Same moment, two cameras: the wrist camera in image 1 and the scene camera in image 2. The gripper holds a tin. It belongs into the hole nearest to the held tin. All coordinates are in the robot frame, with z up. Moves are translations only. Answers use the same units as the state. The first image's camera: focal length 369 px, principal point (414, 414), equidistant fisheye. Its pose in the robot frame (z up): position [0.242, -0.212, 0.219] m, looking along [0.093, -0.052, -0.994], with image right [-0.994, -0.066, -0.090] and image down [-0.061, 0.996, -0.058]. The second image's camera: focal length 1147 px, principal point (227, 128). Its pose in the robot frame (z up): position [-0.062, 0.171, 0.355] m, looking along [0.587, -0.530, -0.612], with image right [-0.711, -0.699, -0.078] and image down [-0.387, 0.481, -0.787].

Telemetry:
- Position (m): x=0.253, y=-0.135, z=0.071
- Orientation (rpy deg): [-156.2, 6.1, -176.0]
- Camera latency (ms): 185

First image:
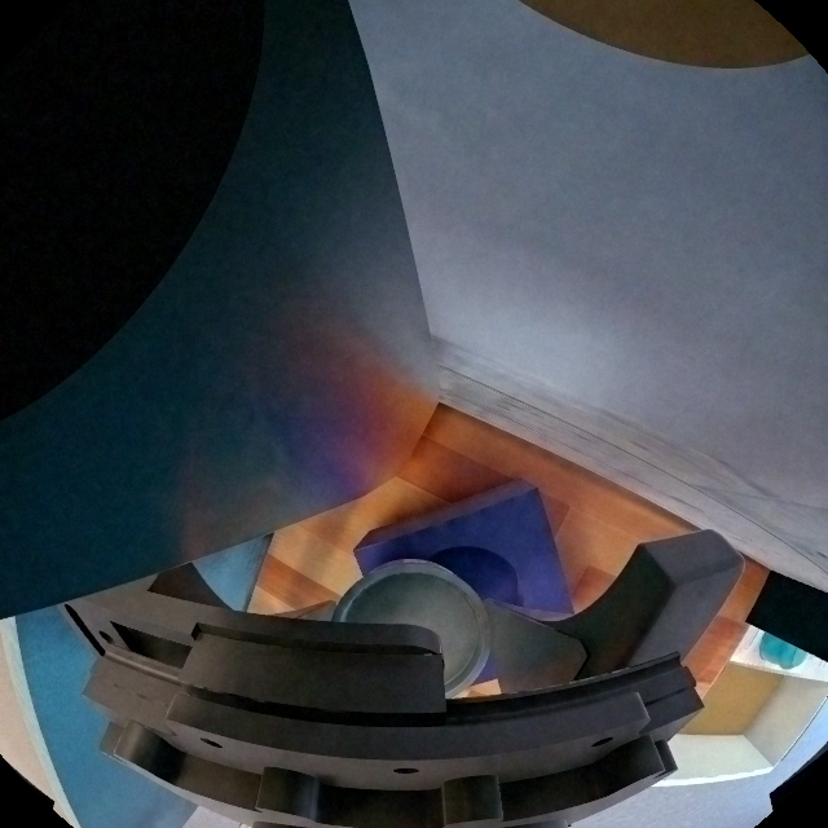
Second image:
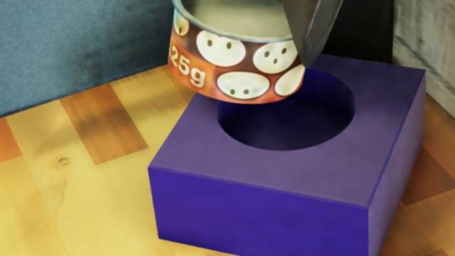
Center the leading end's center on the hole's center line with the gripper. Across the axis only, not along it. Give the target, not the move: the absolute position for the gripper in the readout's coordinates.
x=0.228, y=-0.140, z=0.071
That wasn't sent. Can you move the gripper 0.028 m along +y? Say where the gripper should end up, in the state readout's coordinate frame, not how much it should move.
x=0.253, y=-0.107, z=0.071
